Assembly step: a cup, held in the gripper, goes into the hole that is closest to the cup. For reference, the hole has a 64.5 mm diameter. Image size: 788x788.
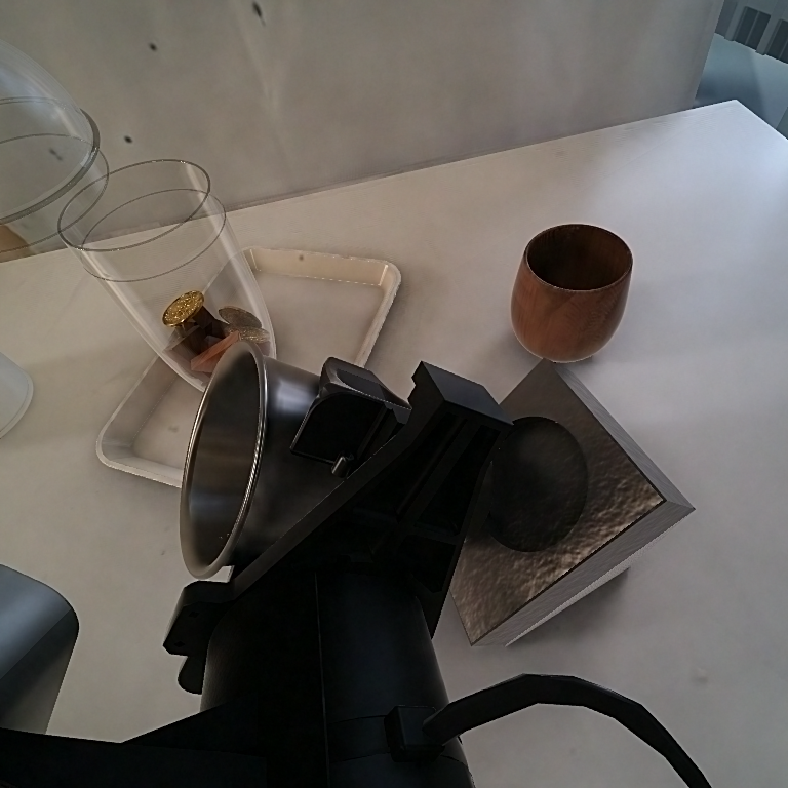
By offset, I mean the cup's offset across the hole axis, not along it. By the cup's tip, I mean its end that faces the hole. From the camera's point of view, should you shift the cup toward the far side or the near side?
The near side
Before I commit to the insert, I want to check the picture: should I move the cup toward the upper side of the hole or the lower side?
Move it toward the upper side in the picture.
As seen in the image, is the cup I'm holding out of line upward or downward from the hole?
downward
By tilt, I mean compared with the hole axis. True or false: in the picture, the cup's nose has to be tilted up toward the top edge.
False
